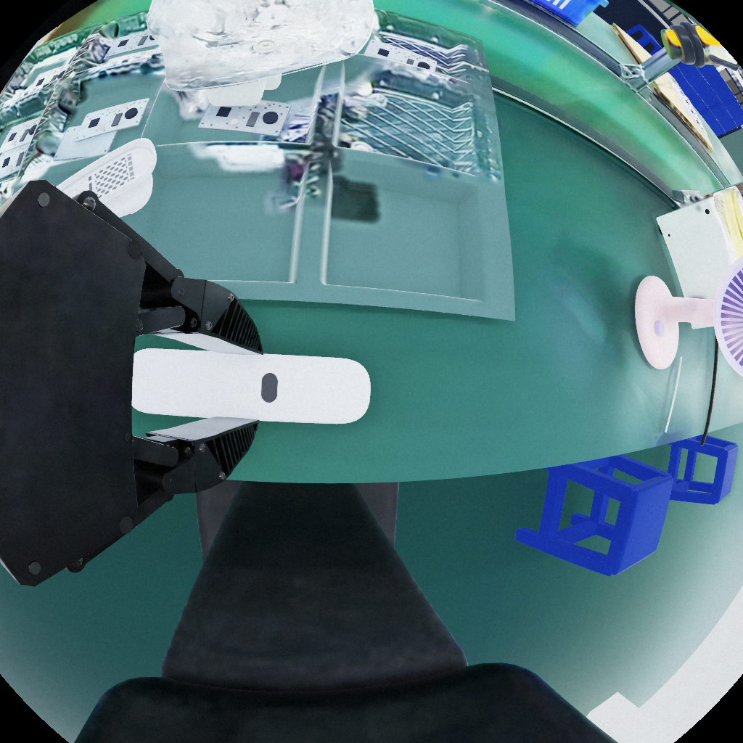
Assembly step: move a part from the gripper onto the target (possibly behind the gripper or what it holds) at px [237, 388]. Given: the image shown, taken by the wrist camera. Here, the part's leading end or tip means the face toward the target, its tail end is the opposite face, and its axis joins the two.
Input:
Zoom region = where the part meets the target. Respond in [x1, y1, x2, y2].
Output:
[80, 140, 490, 550]
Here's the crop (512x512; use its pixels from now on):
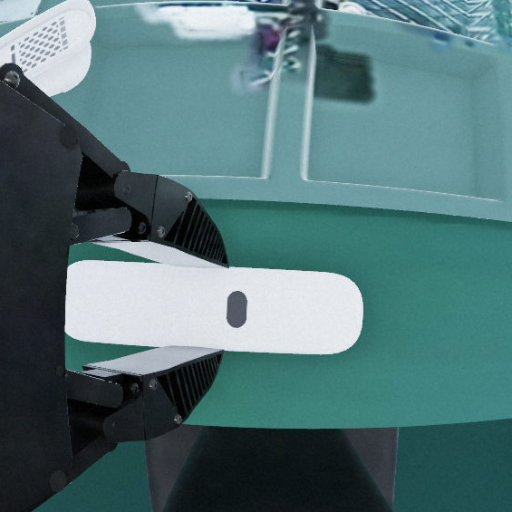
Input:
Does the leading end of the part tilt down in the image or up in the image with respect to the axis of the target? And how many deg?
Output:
1 degree down
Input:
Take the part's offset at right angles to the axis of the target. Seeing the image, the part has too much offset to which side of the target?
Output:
The right
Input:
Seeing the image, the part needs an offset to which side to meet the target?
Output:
The left
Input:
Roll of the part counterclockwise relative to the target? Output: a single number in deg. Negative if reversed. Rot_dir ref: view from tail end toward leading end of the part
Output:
0
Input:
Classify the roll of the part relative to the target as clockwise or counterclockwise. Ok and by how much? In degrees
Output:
0 degrees
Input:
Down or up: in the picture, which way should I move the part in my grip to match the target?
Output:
down
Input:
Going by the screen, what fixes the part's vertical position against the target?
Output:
Bring it lower
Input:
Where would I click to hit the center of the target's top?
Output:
[196, 310]
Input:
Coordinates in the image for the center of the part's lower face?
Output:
[200, 307]
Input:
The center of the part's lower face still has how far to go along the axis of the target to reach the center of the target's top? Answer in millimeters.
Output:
Unclear when looking along the axis: about 0 to 10 mm. A look from the side would settle it.
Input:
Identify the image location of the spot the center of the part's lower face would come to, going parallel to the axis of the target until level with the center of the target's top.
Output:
[201, 307]
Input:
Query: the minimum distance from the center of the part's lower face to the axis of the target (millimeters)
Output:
2.8
